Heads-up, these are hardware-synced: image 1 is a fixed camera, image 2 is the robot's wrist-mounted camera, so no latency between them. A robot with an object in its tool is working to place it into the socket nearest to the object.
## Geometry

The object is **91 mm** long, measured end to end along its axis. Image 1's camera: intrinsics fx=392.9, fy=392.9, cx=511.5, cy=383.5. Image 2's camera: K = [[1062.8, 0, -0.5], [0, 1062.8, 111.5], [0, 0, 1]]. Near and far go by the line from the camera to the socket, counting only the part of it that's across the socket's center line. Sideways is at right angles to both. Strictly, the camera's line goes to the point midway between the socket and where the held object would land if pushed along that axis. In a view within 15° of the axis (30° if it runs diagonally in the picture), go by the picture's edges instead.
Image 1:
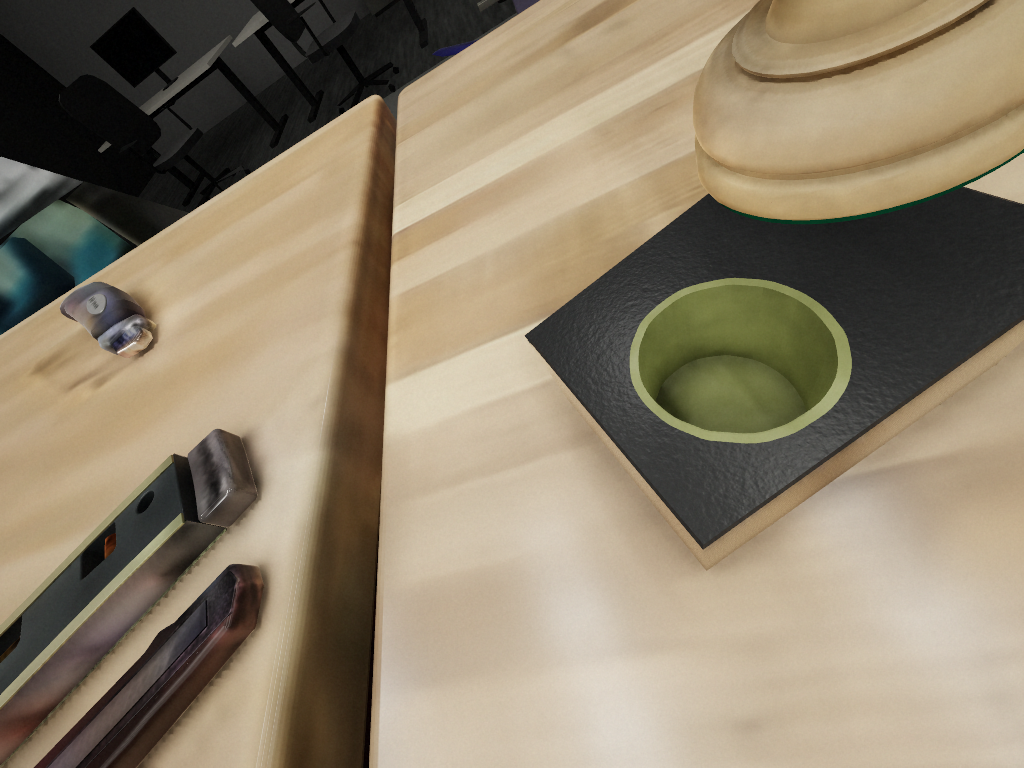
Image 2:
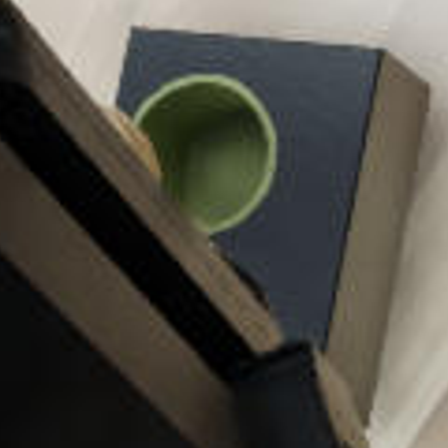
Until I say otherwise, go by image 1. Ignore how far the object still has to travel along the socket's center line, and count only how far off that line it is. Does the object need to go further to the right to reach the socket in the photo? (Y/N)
N

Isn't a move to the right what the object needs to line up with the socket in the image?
No

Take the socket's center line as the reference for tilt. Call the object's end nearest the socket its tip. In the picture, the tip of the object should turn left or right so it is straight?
left

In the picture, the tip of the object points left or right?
right

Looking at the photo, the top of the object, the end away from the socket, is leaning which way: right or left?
left

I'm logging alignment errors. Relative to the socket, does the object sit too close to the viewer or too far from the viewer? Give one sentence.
It sits too far from the viewer.

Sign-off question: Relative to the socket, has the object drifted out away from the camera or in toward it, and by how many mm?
Out away from the camera, 7.9 mm
